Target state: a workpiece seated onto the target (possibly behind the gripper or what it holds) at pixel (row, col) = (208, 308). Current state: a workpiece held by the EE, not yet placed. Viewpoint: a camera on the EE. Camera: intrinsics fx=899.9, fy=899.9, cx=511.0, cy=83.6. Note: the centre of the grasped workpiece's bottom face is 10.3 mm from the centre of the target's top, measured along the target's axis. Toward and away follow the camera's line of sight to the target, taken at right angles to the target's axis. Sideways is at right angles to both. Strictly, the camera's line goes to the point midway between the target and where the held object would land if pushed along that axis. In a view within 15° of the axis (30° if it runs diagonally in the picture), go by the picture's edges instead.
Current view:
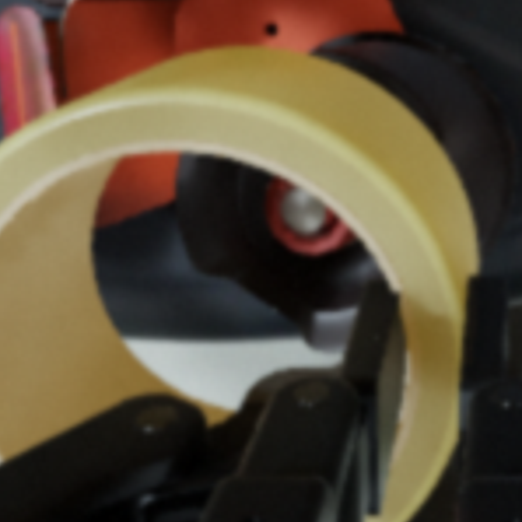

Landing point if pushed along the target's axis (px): (281, 247)
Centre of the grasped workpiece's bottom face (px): (261, 259)
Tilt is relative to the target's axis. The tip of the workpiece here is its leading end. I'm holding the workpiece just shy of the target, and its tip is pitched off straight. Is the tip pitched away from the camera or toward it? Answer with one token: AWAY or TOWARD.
AWAY
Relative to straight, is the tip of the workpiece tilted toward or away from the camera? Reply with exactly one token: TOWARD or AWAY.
AWAY
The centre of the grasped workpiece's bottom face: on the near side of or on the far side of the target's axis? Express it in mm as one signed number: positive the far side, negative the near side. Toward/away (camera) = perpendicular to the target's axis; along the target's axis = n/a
11
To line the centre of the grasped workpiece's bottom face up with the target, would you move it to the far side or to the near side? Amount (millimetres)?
11 mm to the near side
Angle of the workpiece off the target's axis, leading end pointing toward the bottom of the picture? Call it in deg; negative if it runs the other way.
-10.7
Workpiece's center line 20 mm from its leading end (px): (235, 296)
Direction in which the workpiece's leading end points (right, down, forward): [-0.01, -0.19, 0.98]
